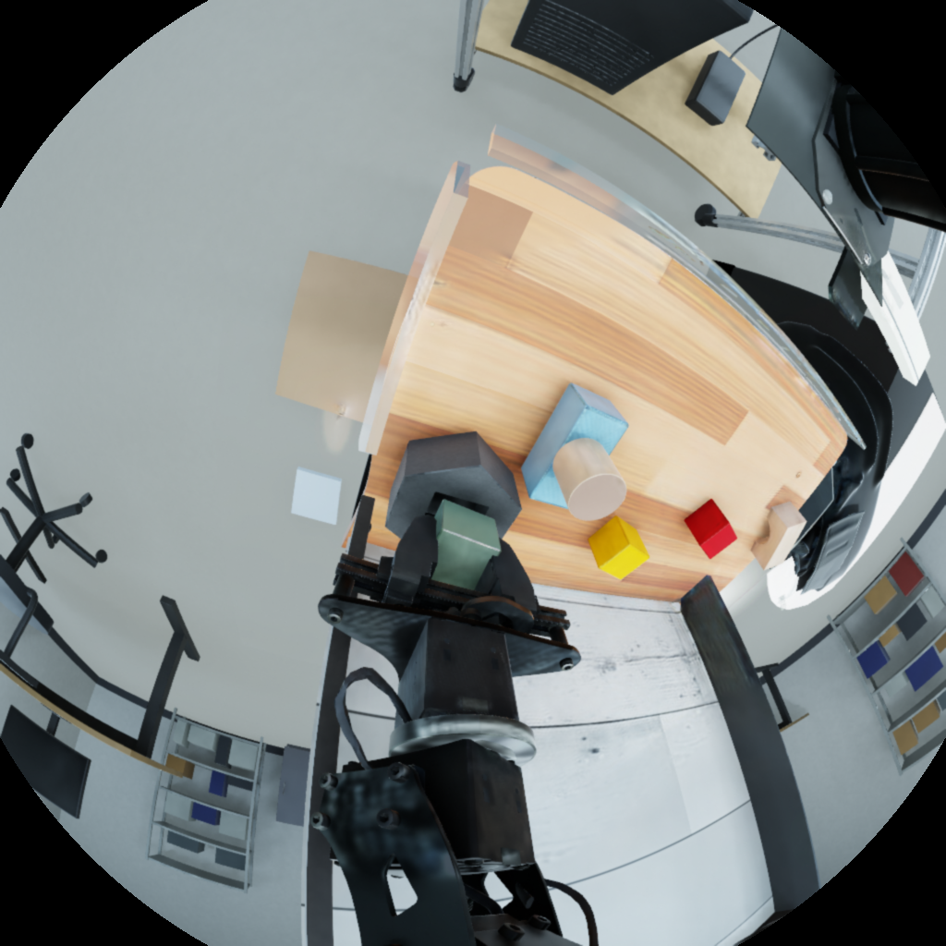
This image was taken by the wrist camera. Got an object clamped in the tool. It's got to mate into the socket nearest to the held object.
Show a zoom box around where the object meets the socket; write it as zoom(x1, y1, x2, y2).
zoom(380, 470, 550, 640)
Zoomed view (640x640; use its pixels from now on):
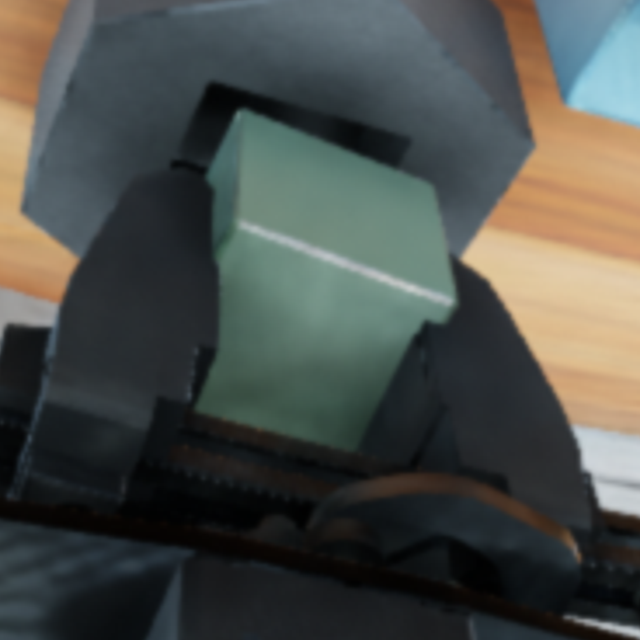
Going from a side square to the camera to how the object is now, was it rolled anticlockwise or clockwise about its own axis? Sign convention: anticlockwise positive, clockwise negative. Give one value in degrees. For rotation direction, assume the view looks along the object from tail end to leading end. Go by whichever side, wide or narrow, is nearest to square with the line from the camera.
-26
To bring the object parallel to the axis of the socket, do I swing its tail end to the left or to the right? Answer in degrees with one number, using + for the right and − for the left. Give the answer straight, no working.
1
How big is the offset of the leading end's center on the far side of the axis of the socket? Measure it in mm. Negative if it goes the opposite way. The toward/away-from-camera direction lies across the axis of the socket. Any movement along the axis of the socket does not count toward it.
0
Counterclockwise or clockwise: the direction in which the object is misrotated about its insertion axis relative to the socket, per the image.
clockwise
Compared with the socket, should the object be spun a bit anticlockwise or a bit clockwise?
anticlockwise
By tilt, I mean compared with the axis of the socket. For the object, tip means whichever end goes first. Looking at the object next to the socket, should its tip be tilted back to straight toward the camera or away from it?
Its tip should be tilted back toward the camera.
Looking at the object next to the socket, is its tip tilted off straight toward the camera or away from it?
Its tip is tilted off away from the camera.
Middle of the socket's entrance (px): (273, 185)
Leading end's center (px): (293, 229)
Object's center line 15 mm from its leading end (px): (295, 291)
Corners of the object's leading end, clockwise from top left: (239, 104), (435, 183), (342, 340), (155, 271)
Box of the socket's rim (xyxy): [140, 80, 414, 276]
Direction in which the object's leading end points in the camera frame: [-0.05, -0.40, 0.91]
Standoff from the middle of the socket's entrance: 9 mm
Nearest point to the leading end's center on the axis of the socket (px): (275, 231)
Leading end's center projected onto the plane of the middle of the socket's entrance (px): (290, 182)
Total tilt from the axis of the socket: 13 degrees
